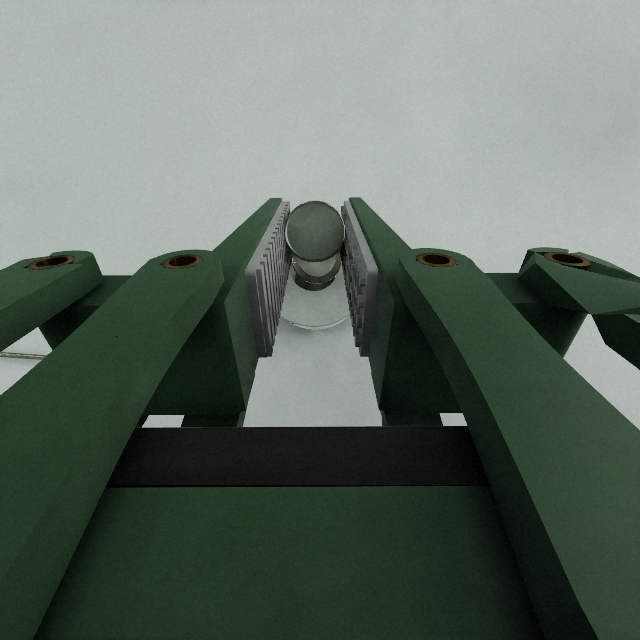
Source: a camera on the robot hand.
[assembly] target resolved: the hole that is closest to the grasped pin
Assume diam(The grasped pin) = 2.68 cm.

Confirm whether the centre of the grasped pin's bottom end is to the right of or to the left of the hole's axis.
right
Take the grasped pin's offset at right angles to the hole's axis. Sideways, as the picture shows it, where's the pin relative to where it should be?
Too far right
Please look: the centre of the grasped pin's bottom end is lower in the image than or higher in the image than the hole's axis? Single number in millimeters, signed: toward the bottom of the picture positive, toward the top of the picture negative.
0.0
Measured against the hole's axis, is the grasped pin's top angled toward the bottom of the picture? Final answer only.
yes
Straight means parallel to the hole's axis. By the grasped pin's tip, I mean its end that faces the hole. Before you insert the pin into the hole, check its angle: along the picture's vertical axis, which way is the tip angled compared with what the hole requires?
Up
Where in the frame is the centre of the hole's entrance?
[313, 266]
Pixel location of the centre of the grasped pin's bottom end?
[316, 258]
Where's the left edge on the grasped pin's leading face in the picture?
[291, 258]
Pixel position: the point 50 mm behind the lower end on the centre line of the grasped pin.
[315, 240]
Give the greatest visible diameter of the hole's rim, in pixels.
49 px
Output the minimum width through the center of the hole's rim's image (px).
48 px
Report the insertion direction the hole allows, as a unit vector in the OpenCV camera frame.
[0.01, 0.06, 1.00]
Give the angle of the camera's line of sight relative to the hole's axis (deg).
14 deg
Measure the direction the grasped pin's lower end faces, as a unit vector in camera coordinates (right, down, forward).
[0.00, -0.07, 1.00]
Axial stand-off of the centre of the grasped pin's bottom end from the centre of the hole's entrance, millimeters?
Hard to tell when looking along the axis: about 2 to 21 mm. A side view would settle it.
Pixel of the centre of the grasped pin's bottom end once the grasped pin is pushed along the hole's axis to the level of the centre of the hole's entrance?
[317, 266]
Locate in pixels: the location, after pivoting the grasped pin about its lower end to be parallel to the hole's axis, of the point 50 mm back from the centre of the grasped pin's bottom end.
[314, 222]
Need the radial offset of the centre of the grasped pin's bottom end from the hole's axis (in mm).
2.2 mm
